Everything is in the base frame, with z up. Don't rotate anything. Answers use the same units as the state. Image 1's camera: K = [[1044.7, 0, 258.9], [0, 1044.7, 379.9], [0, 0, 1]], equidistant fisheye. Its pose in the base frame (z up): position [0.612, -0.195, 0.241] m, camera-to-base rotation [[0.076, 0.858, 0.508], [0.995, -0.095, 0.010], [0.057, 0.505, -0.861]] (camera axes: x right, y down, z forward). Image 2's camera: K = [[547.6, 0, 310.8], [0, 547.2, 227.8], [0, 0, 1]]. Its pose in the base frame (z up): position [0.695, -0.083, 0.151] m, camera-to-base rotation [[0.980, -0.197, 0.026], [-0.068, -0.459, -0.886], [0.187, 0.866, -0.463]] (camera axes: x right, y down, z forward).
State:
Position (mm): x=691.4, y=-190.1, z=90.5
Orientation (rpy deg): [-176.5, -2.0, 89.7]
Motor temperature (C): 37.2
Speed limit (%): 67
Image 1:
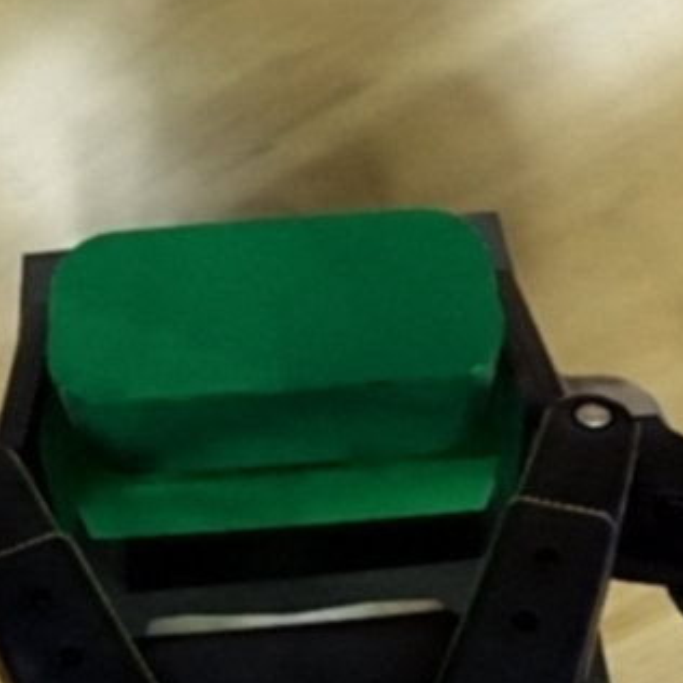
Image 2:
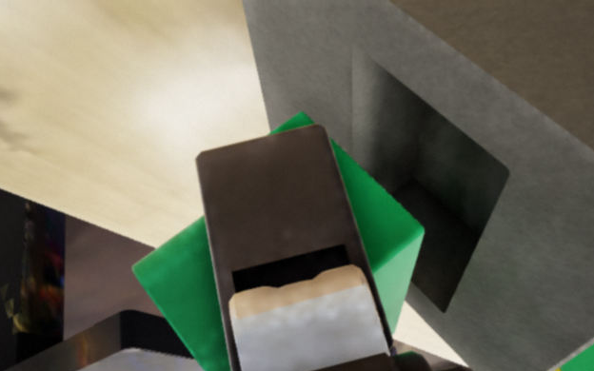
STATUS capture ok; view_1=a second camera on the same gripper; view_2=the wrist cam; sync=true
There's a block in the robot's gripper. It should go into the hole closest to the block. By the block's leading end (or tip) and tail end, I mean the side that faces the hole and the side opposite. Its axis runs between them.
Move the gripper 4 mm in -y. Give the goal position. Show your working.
Now at x=691.4, y=-190.1, z=90.5
Move by x=0.0, y=-4.0, z=0.0
x: 691.4 + 0.0 = 691.4
y: -190.1 - 4.0 = -194.1
z: 90.5 + 0.0 = 90.5
Answer: x=691.4, y=-194.1, z=90.5
